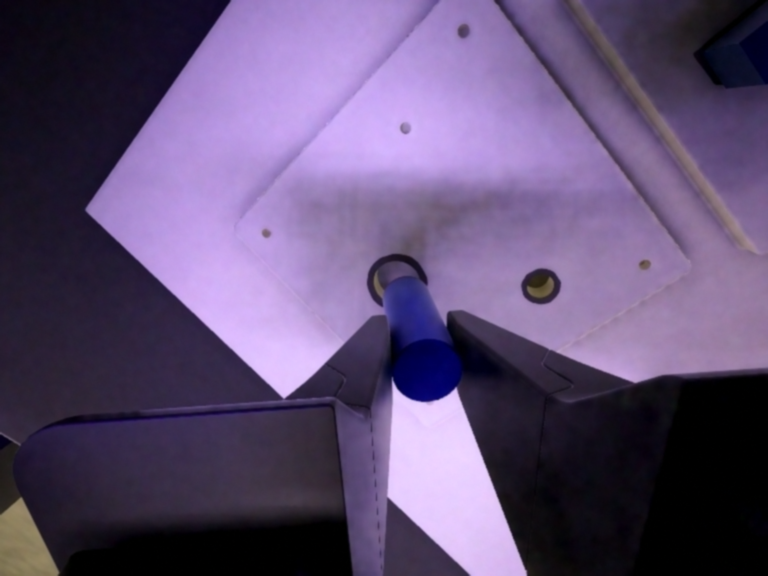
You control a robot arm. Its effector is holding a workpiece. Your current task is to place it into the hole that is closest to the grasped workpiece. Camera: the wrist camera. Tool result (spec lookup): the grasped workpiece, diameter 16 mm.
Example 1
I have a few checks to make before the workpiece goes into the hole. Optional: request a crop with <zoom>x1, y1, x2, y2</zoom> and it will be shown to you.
<zoom>290, 220, 490, 420</zoom>
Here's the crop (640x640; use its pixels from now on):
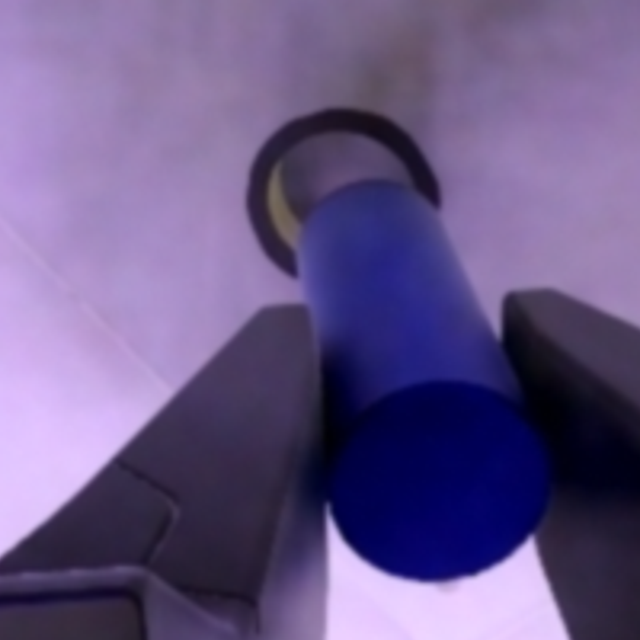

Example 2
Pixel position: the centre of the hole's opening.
(341, 204)

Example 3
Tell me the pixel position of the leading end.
(372, 250)

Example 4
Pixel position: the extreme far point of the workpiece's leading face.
(350, 318)

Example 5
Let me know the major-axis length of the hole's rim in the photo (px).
153

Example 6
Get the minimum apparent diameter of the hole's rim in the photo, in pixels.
140

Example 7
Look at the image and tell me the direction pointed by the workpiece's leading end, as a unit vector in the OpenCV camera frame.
[-0.05, -0.31, 0.95]

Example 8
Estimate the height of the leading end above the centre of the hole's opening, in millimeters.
9.9

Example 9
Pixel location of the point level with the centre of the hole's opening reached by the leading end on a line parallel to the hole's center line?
(382, 215)

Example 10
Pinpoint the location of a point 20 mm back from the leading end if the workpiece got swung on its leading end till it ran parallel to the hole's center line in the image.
(346, 337)

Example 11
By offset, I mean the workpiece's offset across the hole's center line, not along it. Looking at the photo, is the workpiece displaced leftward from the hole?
No

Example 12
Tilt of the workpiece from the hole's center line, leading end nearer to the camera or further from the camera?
further

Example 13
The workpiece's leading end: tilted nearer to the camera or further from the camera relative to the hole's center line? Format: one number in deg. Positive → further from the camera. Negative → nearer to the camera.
7.6

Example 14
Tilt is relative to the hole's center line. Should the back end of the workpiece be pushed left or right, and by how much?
Left, 10.5°
